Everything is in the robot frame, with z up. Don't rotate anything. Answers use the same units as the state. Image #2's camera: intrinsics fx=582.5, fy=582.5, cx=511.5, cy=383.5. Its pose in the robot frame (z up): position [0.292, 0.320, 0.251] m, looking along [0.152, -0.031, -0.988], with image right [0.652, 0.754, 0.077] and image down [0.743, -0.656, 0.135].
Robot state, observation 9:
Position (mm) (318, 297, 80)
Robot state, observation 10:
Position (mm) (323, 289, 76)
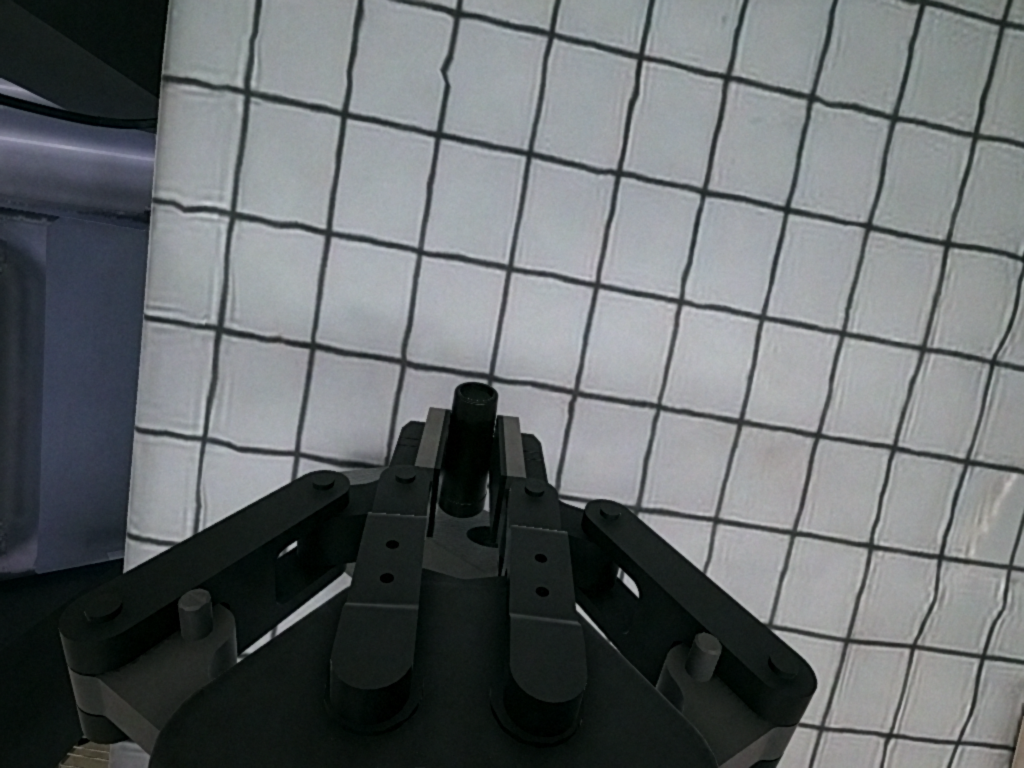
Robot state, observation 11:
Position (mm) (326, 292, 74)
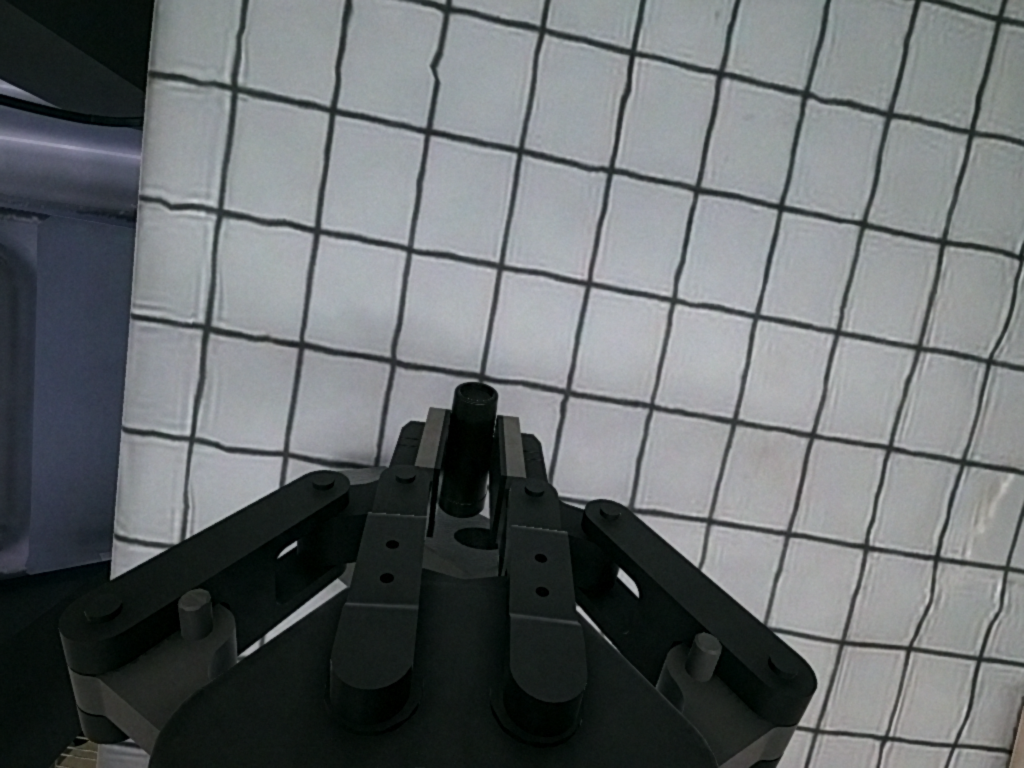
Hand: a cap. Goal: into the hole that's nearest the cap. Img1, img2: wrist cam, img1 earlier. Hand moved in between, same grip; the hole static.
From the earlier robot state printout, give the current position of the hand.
(326, 292, 74)
